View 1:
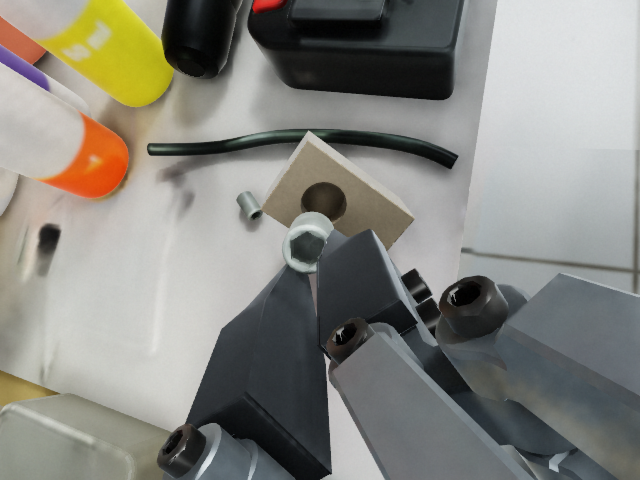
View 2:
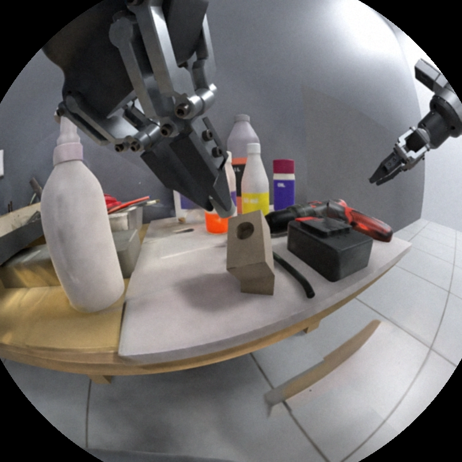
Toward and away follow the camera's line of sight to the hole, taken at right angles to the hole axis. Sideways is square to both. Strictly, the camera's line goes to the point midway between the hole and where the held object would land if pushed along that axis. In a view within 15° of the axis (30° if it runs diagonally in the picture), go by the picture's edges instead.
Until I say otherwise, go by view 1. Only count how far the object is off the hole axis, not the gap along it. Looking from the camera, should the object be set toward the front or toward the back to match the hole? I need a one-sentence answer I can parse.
It should be set toward the front.

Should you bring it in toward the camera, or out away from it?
In toward the camera

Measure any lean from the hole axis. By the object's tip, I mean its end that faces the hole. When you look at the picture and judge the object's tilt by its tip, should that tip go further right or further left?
The tip should go further left.

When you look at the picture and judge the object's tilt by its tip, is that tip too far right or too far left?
The tip is too far right.

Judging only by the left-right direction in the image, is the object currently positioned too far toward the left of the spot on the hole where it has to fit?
Yes

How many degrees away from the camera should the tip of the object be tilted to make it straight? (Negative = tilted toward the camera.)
-6.4°

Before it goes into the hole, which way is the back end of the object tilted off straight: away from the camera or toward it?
The back end is tilted 6.4° toward the camera.

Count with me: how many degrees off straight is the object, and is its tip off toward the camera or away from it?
6.4 degrees, away from the camera.
